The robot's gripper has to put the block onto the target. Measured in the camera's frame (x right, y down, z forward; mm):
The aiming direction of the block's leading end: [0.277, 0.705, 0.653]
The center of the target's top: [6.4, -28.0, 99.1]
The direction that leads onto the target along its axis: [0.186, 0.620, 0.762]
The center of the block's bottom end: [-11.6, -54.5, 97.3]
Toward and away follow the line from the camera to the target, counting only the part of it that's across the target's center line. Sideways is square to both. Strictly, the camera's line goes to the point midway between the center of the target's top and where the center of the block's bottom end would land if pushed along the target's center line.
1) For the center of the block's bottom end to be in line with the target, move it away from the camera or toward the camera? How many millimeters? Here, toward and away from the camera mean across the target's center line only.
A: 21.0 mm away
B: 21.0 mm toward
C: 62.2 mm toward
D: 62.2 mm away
B
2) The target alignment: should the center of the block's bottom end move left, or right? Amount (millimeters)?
right, 11.8 mm
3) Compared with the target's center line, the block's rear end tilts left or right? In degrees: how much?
left, 4 degrees
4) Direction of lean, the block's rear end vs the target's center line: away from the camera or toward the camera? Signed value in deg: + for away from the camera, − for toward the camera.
8
